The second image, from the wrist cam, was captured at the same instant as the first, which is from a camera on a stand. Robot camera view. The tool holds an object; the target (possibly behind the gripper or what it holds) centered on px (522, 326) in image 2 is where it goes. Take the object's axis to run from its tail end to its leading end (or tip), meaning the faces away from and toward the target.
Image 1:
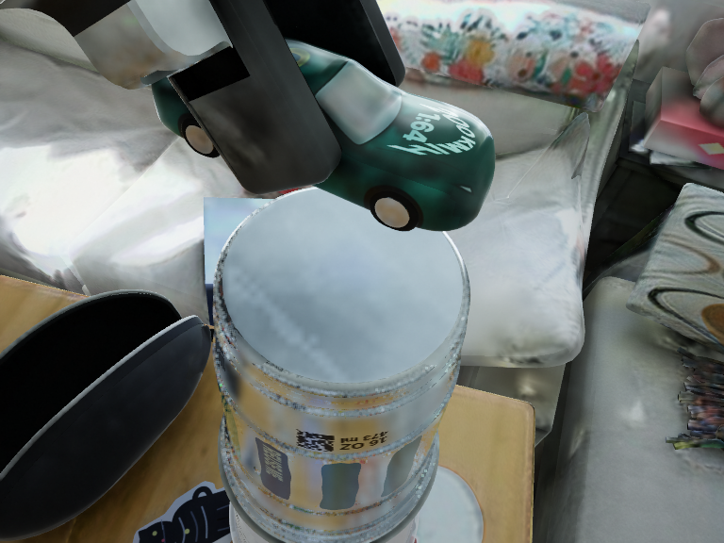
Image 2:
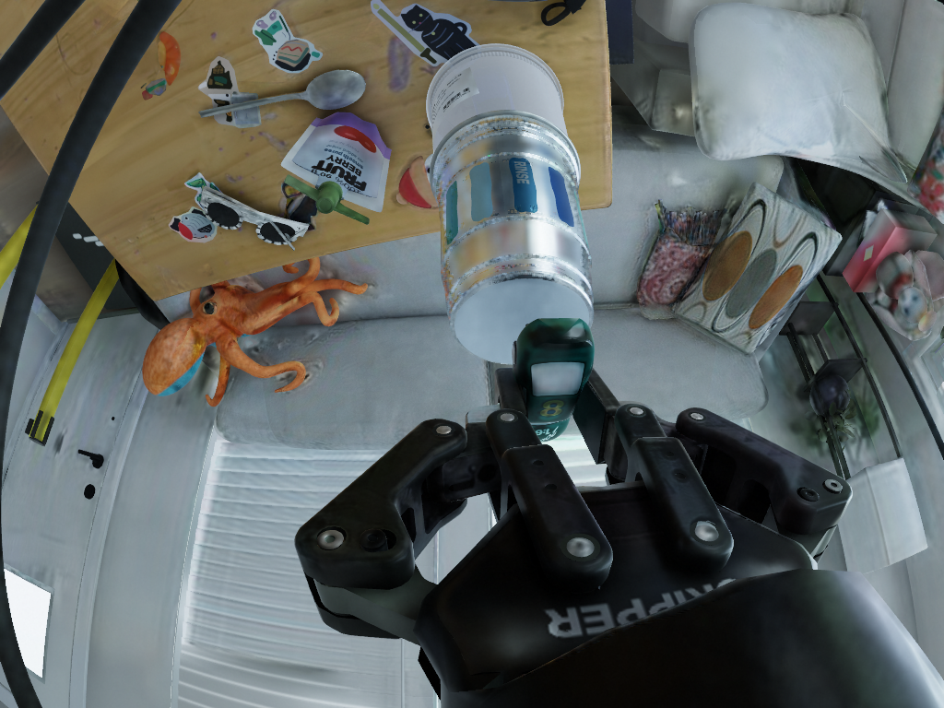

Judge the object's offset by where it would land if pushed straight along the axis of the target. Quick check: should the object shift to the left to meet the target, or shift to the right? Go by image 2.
It should shift to the left.

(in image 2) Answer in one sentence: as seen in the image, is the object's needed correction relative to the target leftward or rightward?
Its needed correction is leftward.

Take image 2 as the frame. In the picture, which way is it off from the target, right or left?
right

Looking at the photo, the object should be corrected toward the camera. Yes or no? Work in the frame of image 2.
No

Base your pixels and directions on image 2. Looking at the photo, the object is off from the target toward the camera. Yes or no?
Yes

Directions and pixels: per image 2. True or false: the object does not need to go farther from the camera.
False

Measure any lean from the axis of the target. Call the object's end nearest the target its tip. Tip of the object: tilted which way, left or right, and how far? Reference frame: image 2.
2° to the left

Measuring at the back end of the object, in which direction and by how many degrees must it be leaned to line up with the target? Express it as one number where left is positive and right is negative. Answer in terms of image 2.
+2°

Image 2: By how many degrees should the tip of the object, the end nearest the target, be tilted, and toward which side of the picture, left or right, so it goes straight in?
2° to the right
